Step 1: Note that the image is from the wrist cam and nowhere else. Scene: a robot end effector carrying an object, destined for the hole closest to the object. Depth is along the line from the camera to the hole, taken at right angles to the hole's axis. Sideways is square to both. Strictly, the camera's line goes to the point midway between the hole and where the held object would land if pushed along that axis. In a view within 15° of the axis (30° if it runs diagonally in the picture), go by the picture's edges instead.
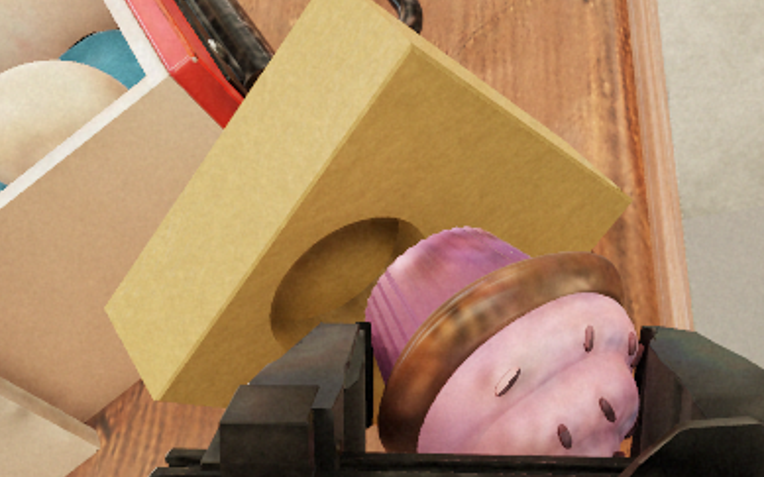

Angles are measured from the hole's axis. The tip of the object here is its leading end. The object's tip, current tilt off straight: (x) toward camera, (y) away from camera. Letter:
x
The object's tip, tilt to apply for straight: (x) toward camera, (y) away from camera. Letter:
y
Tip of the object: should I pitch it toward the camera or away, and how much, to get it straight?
Away, 2°
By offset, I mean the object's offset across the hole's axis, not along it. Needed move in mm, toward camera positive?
-14.0 mm
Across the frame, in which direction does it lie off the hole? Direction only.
right
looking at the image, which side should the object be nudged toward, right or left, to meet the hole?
left
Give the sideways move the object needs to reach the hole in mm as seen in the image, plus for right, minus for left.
-13.1 mm
